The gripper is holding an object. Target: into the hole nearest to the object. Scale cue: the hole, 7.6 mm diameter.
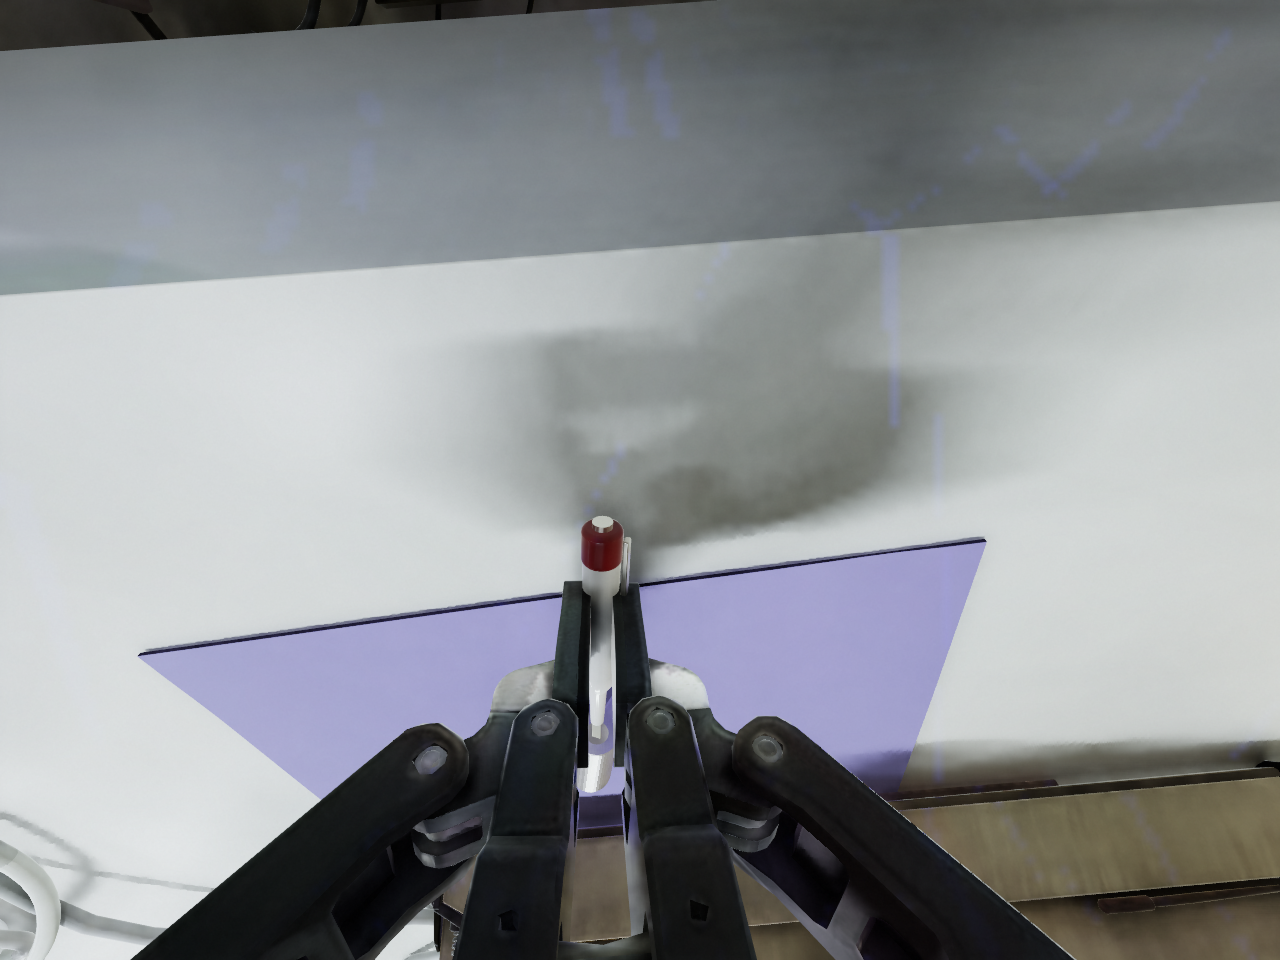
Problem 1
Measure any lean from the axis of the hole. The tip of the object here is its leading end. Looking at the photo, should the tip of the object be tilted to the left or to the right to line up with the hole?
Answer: To the left.
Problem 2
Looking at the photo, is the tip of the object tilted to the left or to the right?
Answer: To the right.
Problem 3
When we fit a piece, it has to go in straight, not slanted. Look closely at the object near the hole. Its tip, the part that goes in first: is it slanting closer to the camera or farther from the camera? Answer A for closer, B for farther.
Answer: A
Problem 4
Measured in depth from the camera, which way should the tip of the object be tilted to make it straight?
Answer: Away from the camera
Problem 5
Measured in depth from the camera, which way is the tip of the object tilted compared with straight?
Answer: Toward the camera
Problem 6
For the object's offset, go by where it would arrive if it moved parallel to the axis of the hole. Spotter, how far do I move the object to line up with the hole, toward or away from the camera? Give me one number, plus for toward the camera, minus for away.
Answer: -5.9 mm
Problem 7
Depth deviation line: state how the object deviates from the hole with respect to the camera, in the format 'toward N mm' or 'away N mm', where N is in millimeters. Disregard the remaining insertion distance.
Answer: toward 5.9 mm
